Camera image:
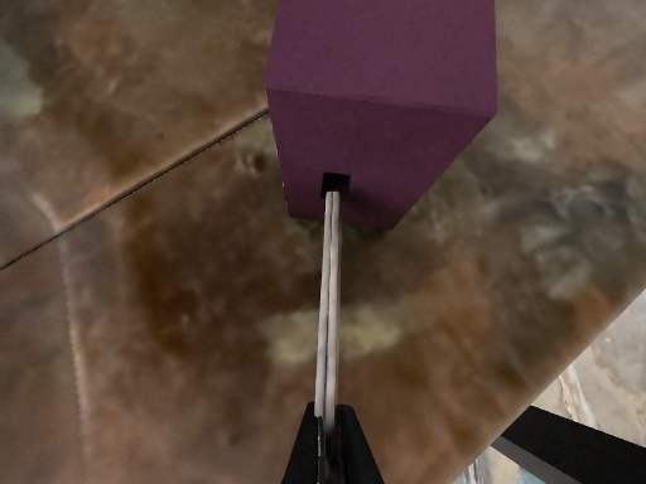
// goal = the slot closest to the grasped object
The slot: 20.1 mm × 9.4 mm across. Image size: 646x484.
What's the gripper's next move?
Swing the grasped object's back end 4.1 degrees left, pivoting on its leading end. Twist it 8.7 degrees clockwise, as seen from its back end. Move the grasped object 2.5 mm to the near side. Then push it straight in.
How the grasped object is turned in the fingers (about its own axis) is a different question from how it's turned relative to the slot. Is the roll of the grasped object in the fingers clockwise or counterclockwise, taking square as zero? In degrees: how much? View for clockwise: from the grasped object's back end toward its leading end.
Counterclockwise, 8.1 degrees
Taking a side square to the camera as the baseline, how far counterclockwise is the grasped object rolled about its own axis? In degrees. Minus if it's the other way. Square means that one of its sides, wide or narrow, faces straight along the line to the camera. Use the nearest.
5.0
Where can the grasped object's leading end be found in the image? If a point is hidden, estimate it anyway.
(334, 200)
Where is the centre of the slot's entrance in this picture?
(336, 188)
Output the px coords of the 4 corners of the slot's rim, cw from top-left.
(323, 171), (356, 175), (347, 202), (320, 198)
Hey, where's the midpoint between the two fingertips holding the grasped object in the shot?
(325, 423)
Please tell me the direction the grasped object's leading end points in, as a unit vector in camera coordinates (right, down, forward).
[0.05, -0.96, 0.27]
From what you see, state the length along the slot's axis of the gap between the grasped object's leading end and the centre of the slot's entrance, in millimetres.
3.0 mm
